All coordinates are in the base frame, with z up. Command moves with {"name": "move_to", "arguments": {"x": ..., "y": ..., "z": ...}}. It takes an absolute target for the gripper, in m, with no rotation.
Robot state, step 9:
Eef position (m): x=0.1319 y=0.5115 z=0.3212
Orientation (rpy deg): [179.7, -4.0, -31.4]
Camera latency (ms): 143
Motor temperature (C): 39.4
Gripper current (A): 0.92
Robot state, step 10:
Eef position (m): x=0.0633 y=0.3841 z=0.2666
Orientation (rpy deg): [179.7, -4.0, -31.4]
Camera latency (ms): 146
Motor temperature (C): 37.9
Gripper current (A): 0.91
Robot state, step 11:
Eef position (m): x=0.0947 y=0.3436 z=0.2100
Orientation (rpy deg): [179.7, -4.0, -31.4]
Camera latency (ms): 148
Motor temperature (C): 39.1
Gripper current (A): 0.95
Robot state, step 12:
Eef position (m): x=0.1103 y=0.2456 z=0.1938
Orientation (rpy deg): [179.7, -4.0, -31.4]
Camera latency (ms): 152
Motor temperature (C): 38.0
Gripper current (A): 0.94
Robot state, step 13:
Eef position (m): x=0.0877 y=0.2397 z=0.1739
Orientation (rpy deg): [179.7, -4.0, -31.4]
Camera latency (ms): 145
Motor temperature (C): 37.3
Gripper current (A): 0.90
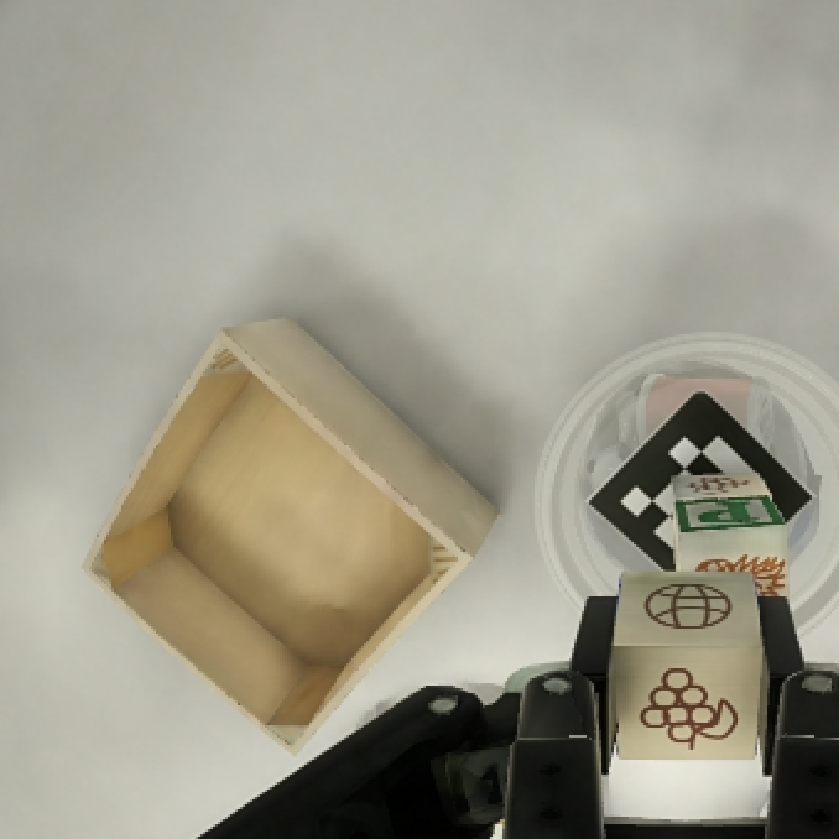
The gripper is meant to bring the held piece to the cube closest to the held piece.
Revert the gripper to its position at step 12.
{"name": "move_to", "arguments": {"x": 0.1103, "y": 0.2456, "z": 0.1938}}
